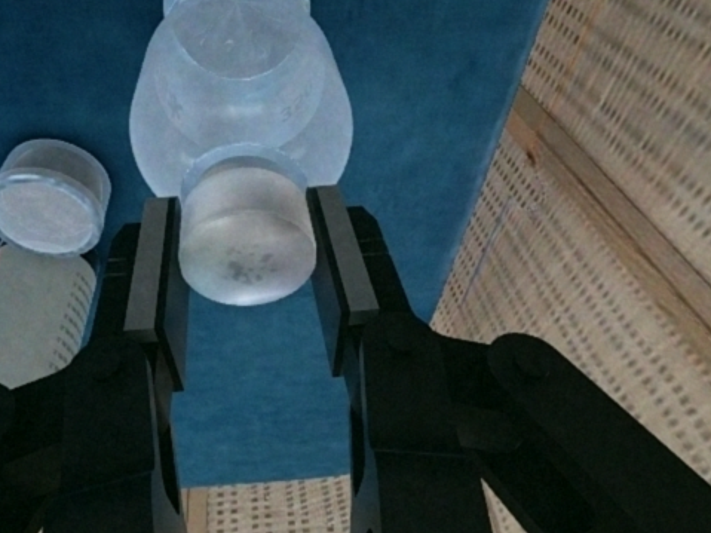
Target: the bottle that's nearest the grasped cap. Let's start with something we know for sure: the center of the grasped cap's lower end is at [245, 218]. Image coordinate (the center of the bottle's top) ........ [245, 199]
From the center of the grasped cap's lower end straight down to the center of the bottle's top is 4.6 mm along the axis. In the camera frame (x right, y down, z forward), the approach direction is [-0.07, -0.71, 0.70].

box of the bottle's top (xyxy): [180, 143, 309, 245]
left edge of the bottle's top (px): [180, 202]
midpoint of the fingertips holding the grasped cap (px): [246, 239]
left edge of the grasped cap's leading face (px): [181, 221]
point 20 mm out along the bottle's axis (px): [248, 260]
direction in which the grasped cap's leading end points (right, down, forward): [-0.09, -0.72, 0.69]
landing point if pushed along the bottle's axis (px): [245, 206]
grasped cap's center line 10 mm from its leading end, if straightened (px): [246, 248]
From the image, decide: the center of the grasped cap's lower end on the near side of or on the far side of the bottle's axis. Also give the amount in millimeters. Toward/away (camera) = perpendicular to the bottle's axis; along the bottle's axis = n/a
far side, 2.0 mm
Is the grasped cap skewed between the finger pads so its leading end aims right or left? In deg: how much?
0°
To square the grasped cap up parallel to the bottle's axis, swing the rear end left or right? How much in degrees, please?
left, 1°
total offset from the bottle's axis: 2.0 mm
